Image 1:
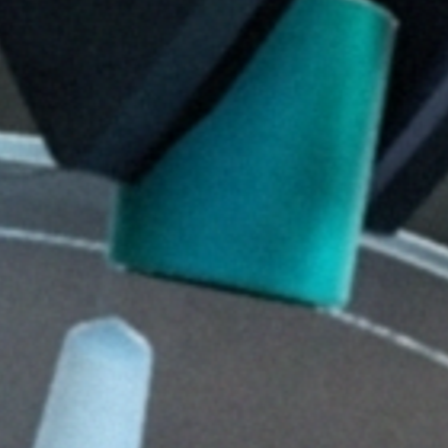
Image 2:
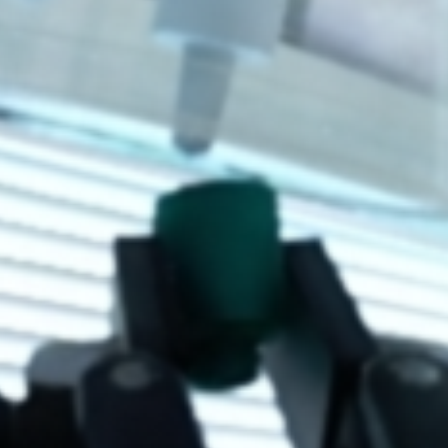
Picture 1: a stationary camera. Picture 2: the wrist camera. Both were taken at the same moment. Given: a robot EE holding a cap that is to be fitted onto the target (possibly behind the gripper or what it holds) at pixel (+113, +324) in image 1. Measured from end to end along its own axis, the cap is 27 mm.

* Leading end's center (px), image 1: (223, 289)
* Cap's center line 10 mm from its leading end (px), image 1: (245, 145)
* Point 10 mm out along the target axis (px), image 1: (141, 190)
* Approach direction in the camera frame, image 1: [-0.18, 0.96, 0.22]
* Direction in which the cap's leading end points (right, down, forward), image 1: [-0.17, 0.97, -0.18]
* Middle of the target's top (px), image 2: (188, 157)
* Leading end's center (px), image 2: (214, 197)
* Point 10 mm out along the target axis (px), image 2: (172, 228)
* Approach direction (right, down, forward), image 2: [0.22, -0.98, 0.01]
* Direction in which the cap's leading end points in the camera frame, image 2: [0.00, -0.94, 0.34]
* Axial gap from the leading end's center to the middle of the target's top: 4.3 mm
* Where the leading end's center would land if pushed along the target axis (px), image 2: (221, 167)
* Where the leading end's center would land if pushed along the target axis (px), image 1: (210, 347)

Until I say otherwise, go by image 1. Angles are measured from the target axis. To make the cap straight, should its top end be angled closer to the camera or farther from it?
It should be angled closer to the camera.

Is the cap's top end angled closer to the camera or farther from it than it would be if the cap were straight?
It's angled farther from the camera.

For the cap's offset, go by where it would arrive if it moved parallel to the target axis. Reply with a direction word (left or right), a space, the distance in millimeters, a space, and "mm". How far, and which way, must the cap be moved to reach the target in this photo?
left 6.9 mm

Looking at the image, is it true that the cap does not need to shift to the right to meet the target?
Yes

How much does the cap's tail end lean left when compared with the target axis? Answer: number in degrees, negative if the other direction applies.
+3

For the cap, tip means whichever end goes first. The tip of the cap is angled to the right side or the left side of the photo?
It is angled to the right side.

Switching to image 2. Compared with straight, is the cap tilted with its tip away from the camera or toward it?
It's tilted with its tip away from the camera.

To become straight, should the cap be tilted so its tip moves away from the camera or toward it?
It should be tilted so its tip moves toward the camera.

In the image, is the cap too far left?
No

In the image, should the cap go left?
Yes
